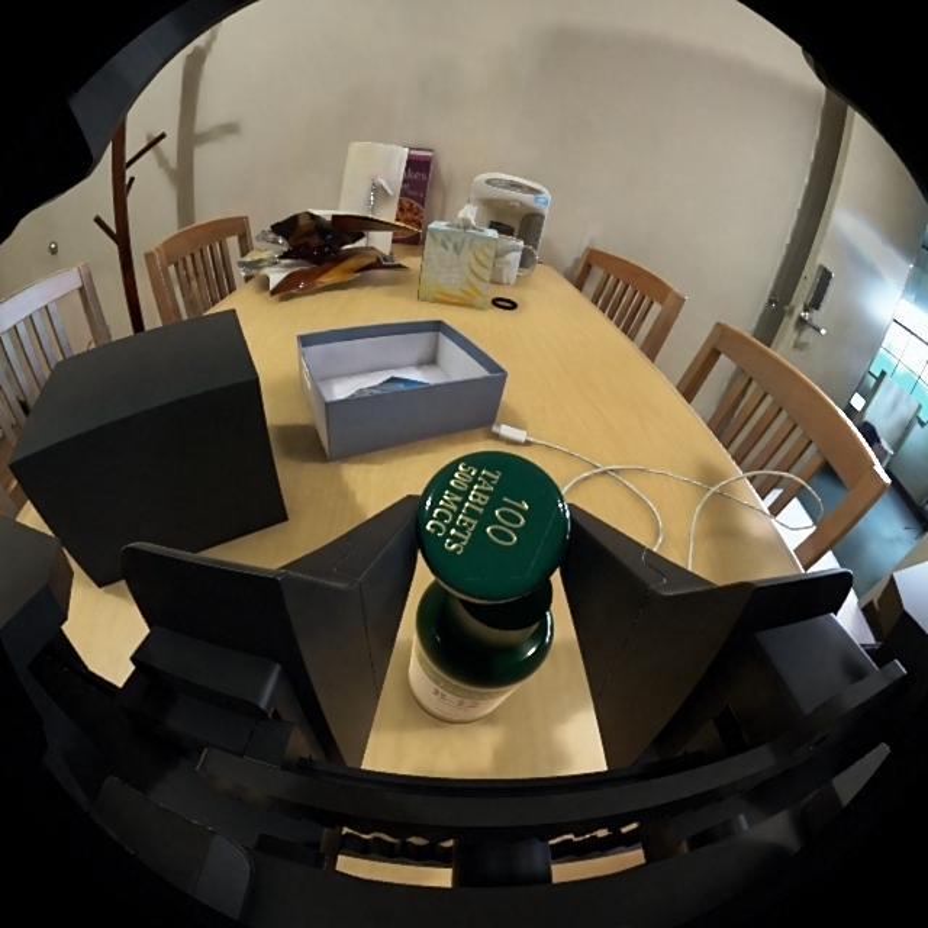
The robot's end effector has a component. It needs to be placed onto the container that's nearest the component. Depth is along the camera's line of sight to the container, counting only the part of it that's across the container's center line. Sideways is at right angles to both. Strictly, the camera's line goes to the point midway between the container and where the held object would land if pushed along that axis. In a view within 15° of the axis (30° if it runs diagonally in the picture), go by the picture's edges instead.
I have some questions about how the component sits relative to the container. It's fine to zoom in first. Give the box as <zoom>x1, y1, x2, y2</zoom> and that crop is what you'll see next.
<zoom>350, 390, 620, 660</zoom>
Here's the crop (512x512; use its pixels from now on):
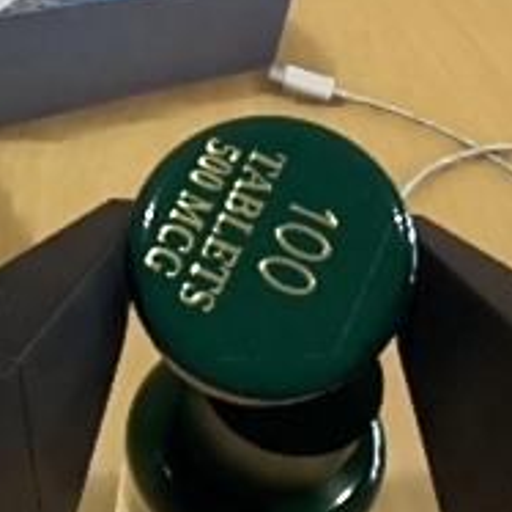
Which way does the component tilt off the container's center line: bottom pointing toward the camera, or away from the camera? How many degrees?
away, 25.6°
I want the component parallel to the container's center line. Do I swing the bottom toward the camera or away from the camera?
toward
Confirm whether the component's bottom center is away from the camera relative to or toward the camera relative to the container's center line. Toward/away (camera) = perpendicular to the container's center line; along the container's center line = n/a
away
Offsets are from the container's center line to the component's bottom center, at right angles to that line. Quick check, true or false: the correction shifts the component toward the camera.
True
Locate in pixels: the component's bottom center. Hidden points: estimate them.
[263, 277]
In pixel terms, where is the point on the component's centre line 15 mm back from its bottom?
[272, 252]
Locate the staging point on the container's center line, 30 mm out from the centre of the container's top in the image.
[349, 252]
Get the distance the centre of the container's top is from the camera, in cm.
11.8 cm
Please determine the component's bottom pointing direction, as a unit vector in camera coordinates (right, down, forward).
[-0.02, 0.41, 0.91]
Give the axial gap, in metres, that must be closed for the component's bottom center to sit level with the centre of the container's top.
0.0117 m
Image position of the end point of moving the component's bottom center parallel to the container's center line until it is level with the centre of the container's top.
[248, 320]
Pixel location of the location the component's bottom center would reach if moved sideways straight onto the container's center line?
[313, 329]
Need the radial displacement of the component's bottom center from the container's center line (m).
0.0116 m
